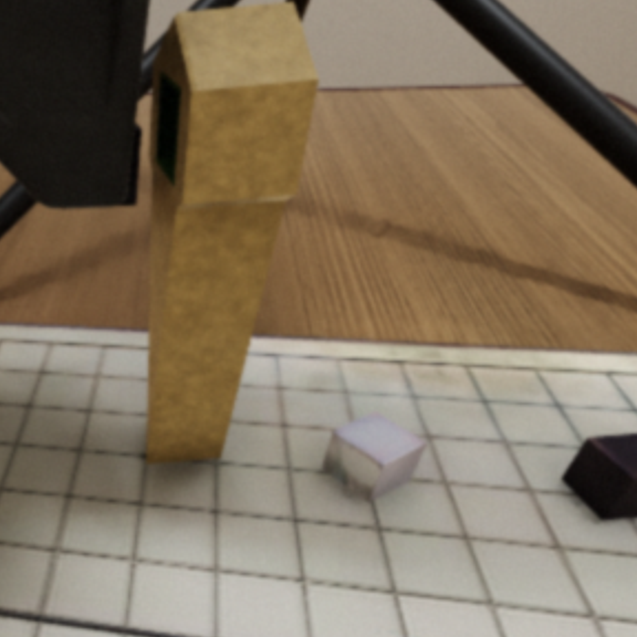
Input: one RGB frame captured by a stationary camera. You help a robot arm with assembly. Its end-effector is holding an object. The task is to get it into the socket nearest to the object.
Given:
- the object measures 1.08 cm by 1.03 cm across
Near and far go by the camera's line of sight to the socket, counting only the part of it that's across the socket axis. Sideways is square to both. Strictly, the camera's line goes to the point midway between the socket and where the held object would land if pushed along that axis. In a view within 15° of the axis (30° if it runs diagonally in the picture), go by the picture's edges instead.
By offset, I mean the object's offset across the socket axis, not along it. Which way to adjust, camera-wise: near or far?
Near.
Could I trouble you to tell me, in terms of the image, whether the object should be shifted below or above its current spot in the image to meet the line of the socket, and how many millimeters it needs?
Above, 3.5 mm
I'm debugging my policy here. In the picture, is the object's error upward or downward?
Downward
